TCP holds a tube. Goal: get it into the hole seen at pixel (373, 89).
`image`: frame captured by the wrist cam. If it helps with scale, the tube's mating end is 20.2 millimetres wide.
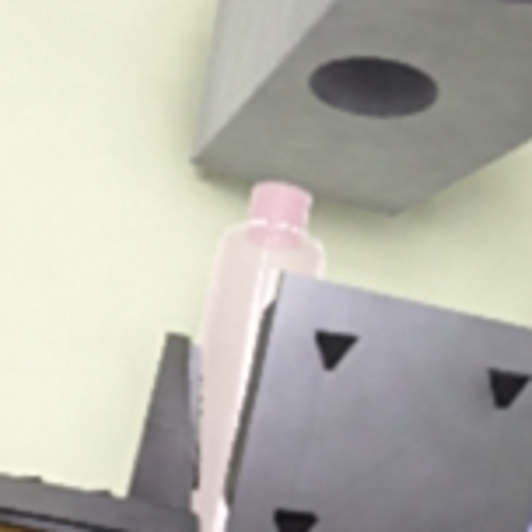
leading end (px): [282, 193]
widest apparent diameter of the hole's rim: 131 px
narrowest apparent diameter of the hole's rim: 60 px
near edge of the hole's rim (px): [380, 57]
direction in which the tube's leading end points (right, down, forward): [0.19, -0.96, 0.21]
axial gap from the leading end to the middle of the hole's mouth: 18.4 mm
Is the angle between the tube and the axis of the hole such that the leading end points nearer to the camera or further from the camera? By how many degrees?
1° nearer
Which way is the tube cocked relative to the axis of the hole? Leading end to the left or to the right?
right
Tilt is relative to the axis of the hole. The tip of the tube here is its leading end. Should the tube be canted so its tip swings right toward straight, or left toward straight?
Left
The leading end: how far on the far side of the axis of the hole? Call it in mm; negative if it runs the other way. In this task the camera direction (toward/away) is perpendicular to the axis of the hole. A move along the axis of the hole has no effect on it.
+10.0
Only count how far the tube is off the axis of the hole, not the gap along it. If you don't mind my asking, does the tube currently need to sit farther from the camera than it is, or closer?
closer
